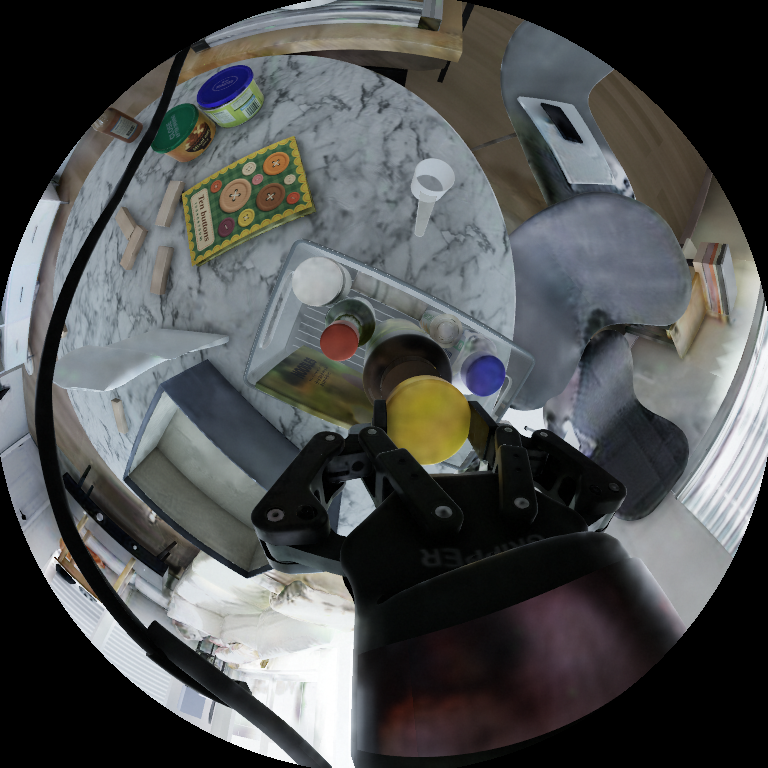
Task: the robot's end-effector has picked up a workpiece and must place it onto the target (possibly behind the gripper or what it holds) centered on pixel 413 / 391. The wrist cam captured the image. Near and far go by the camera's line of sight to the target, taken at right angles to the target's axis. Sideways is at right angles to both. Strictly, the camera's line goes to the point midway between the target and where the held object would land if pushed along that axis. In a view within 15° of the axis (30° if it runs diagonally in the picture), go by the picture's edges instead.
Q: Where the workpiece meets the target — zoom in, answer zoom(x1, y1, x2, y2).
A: zoom(350, 340, 500, 490)
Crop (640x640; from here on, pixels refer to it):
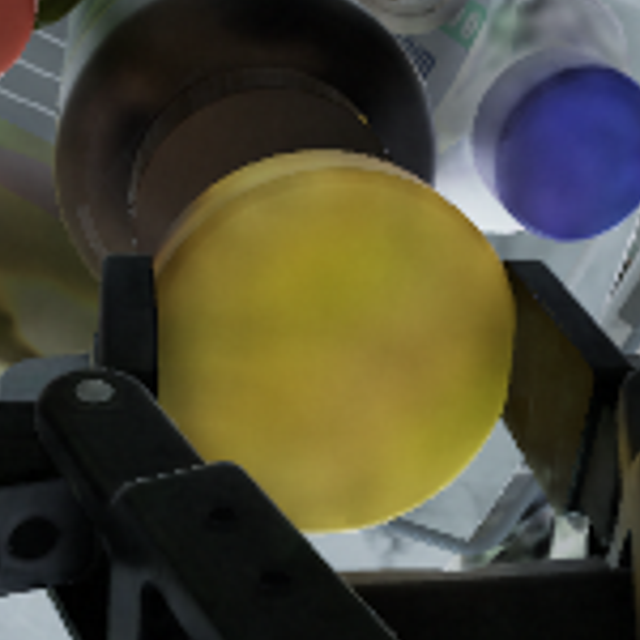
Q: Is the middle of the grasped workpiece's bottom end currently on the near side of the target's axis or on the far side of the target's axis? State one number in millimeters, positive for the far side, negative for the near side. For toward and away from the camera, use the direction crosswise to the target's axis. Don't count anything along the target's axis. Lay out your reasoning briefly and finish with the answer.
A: Leading end at [315, 330], target at [269, 219]
Gap along the axis ≈ 38.0 mm
Pushed straight on, it lands at [279, 235]
Its miss has a component of 17.8 px to the far side
Scale that way ≈ 5.1 px/mm
Offset = 17.8 / 5.1 = 3.5 mm
Final answer: 3.5
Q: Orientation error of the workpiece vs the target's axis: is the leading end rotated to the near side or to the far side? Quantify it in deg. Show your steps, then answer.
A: Leading end at [315, 330]
10 mm back along its center line: [328, 353]
If it were straight, that would be at [327, 362]
The difference has a component of 7.9 px to the near side
At about 6.03 px/mm, that's 7.9 / 6.03 = 1.3 mm
Its back end leans asin(1.3 / 10) = 7° that way, so its leading end points to the far side
Final answer: 7° to the far side
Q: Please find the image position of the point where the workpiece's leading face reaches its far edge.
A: [372, 479]
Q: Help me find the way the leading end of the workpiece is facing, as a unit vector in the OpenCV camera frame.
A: [-0.04, -0.20, 0.98]
